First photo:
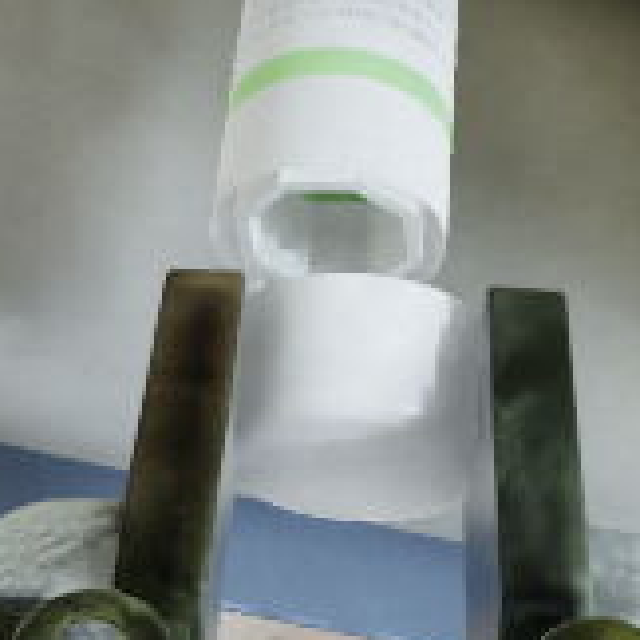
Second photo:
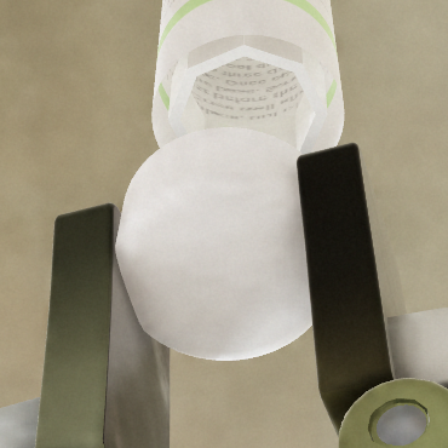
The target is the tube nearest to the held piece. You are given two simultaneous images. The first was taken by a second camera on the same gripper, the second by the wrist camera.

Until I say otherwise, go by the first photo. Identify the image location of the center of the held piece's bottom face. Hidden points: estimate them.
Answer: [360, 338]
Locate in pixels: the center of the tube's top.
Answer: [328, 240]
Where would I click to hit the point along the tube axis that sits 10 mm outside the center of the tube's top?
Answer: [321, 320]
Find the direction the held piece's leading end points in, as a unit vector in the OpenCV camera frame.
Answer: [0.08, -0.85, 0.52]
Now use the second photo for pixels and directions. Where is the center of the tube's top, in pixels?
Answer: [248, 117]
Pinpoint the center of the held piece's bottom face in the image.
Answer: [228, 218]
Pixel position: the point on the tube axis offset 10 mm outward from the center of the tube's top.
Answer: [247, 157]
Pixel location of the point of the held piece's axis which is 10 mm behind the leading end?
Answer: [225, 258]
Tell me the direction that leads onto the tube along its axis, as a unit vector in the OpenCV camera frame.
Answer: [-0.01, -0.52, 0.85]
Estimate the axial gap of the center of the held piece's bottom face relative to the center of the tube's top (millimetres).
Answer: 15 mm
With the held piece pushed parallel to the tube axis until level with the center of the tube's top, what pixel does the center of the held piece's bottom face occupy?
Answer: [230, 155]
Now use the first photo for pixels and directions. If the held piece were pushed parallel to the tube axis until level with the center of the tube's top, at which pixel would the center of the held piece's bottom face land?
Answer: [368, 214]
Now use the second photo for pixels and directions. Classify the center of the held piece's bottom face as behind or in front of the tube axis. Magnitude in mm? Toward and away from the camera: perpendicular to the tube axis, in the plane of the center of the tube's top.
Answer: behind, 6 mm
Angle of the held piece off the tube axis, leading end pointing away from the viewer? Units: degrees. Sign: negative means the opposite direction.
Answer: 5
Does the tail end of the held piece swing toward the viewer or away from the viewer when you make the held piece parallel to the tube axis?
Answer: away
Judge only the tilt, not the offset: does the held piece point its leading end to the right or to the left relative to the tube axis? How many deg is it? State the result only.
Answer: right, 1 degree
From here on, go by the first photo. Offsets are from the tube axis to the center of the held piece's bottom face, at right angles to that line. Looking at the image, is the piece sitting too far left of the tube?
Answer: No
